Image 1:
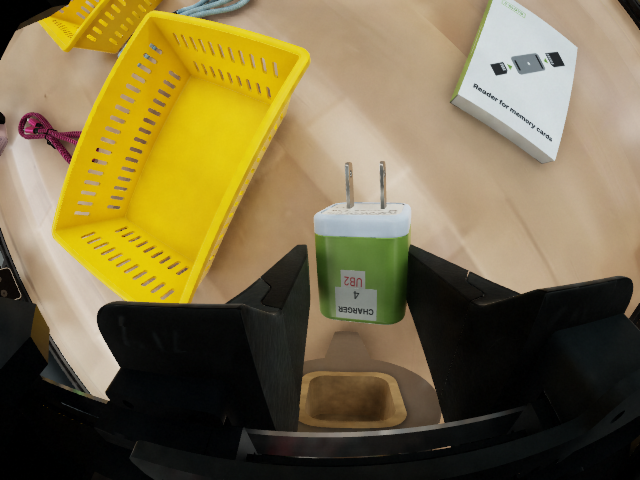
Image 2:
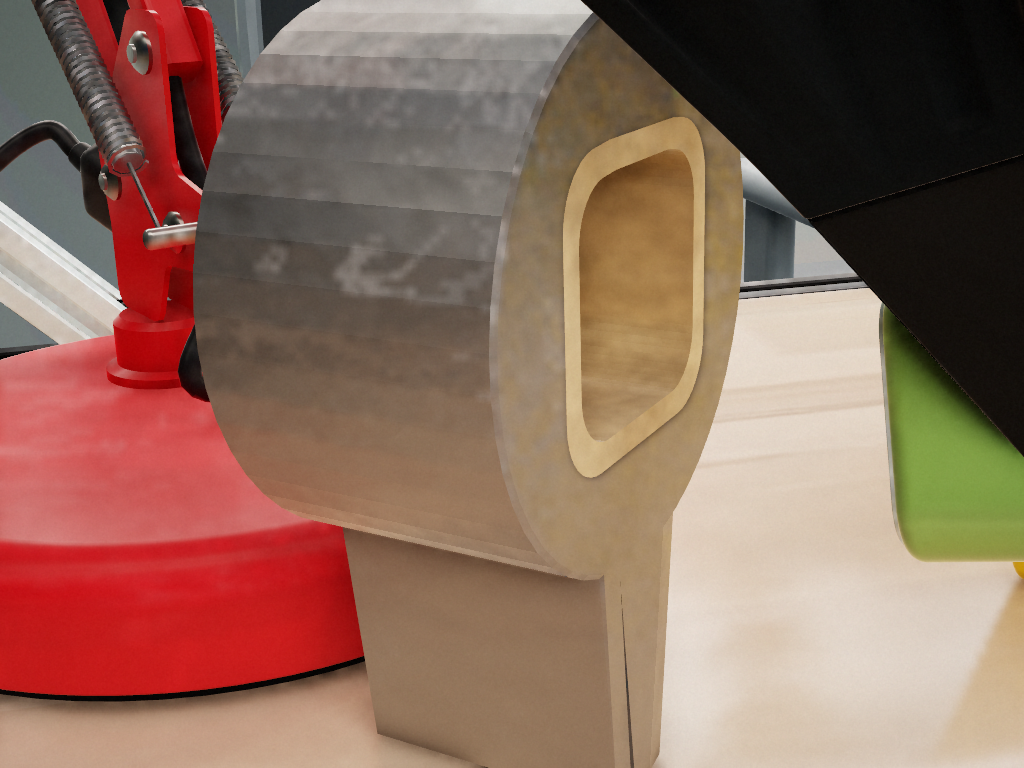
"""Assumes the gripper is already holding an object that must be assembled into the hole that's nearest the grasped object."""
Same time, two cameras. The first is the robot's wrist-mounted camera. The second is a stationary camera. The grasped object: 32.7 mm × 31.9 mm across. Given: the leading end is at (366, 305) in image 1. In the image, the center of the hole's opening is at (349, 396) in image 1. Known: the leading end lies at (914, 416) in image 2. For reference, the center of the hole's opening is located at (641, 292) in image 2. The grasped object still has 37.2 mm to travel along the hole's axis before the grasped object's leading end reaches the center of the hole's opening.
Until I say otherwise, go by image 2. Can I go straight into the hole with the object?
No. Tilt the object's tail end 12 degrees toward the bottom of the picture, pivoting on its leading end. Roll it 16 degrees anticlockwise, as seen from its tail end. Move the object 11.0 mm toward the top of the picture and 1.7 mm further from the camera. Then push it straight in.
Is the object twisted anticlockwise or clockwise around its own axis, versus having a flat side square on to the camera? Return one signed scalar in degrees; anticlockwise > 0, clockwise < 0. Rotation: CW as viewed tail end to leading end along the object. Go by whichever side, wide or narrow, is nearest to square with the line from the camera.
2
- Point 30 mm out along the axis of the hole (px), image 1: (354, 330)
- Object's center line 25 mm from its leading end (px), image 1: (365, 245)
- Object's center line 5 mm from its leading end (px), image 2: (958, 414)
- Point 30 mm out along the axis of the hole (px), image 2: (869, 317)
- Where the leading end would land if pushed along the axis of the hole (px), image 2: (625, 375)
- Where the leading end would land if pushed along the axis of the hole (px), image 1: (360, 384)
